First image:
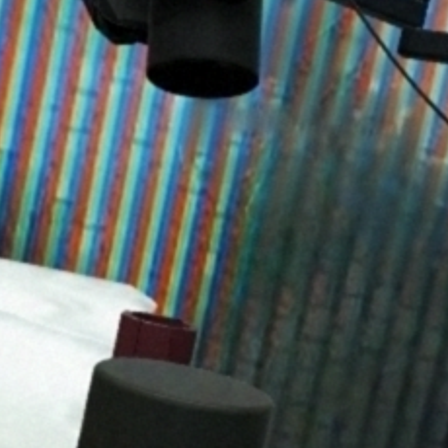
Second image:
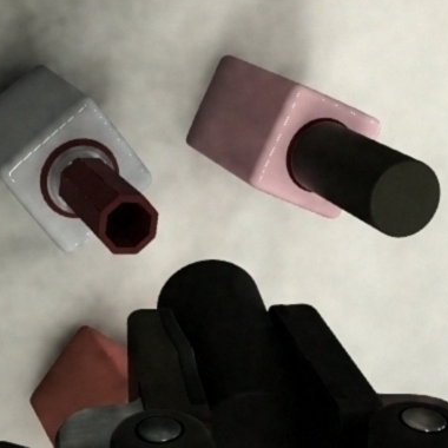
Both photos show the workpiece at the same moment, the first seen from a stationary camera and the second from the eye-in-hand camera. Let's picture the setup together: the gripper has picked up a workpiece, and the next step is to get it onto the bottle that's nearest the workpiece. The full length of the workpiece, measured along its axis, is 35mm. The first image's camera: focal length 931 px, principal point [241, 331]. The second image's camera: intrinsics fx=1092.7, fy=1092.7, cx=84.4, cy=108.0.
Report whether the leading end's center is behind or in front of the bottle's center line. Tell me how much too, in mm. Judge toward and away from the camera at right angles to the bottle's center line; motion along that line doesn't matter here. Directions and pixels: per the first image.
1.0 mm in front
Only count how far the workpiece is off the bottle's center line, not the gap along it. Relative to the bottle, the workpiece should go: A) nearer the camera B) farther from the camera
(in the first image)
B
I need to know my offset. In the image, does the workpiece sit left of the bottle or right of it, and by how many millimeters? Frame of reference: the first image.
Left of it, 1.5 mm
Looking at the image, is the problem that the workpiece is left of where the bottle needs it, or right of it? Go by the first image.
It's left of it.
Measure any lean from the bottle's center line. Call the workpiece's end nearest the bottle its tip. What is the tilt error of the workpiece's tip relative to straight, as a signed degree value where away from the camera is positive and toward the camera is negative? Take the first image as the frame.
-13°
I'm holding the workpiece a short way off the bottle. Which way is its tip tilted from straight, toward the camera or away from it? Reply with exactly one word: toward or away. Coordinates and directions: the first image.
toward
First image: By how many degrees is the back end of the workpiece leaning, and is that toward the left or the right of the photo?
9°, toward the left.
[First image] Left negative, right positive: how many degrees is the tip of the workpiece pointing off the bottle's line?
9°
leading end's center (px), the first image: [202, 80]
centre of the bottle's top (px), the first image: [161, 320]
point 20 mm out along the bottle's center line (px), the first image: [188, 193]
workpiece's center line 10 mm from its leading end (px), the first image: [205, 15]
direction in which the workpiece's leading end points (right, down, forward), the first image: [-0.04, 1.00, -0.08]
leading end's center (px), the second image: [208, 304]
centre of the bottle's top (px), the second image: [128, 224]
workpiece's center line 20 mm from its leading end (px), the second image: [231, 377]
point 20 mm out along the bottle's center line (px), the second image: [166, 260]
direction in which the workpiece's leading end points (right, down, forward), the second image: [-0.07, -0.37, 0.93]
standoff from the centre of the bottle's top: 36.6 mm
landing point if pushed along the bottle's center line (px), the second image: [132, 231]
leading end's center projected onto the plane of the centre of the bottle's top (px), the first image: [151, 319]
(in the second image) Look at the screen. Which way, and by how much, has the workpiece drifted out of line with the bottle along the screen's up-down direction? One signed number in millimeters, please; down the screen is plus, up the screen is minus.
+1.5 mm
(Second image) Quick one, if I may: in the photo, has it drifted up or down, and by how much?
Down, 1.5 mm
